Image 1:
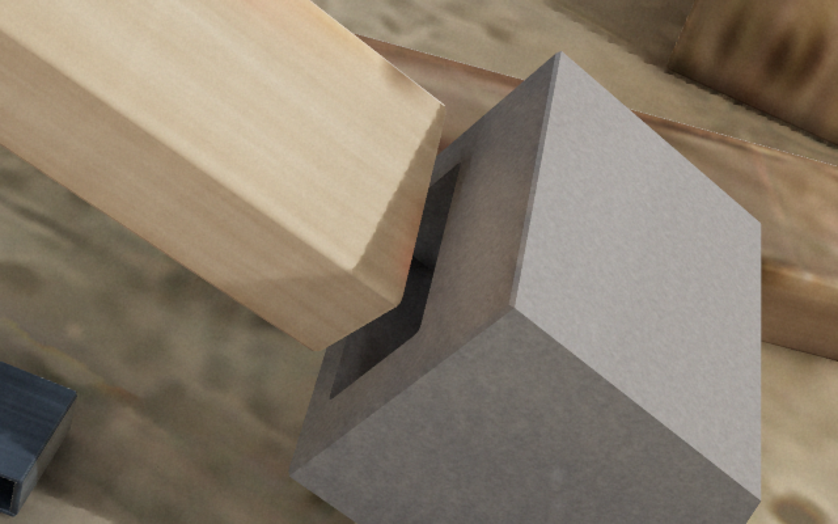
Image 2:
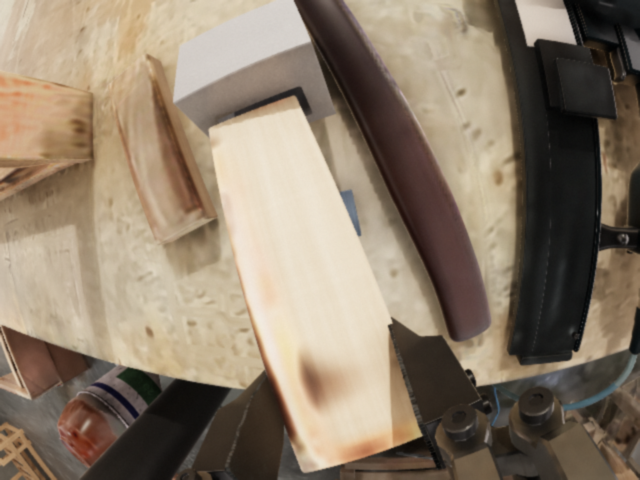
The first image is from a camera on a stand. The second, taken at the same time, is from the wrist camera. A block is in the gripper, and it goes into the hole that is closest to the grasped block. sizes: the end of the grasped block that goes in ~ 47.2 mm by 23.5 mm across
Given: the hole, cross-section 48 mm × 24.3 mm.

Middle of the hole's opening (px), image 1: (397, 276)
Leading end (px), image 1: (385, 228)
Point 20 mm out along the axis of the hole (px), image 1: (310, 209)
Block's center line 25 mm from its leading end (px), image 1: (276, 149)
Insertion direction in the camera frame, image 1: [0.75, 0.58, 0.32]
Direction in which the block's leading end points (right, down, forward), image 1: [0.74, 0.53, 0.42]
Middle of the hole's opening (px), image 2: (265, 115)
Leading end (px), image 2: (257, 124)
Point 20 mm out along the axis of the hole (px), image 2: (271, 143)
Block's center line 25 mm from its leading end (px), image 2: (267, 158)
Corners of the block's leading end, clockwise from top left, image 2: (207, 127), (295, 93), (302, 123), (224, 153)
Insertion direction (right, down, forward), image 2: [-0.23, -0.92, 0.30]
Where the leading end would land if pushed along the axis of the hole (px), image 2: (255, 115)
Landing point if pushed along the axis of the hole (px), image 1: (413, 250)
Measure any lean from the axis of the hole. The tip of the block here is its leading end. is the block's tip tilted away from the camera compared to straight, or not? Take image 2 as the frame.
yes
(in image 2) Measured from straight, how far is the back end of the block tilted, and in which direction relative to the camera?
4°, toward the camera
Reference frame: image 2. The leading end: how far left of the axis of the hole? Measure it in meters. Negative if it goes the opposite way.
0.0055
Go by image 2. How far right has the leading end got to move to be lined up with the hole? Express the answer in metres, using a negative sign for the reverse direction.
0.0055
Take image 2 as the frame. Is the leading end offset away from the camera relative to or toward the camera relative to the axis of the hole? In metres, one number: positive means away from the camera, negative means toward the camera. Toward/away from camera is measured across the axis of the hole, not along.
-0.0016
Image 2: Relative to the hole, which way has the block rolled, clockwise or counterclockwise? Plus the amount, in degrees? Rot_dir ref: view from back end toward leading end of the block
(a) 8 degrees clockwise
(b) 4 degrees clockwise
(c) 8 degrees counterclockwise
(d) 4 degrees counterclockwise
a
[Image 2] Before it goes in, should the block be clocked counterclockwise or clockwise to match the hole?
counterclockwise
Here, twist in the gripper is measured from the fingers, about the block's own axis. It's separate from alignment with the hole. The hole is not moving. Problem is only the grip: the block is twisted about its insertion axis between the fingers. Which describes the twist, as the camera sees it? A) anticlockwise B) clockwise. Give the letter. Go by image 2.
B
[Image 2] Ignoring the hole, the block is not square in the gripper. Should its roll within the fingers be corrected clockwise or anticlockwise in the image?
Anticlockwise
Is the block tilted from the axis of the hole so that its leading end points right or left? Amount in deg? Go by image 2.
5 degrees left
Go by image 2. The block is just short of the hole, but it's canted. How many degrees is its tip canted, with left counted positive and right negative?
+5°
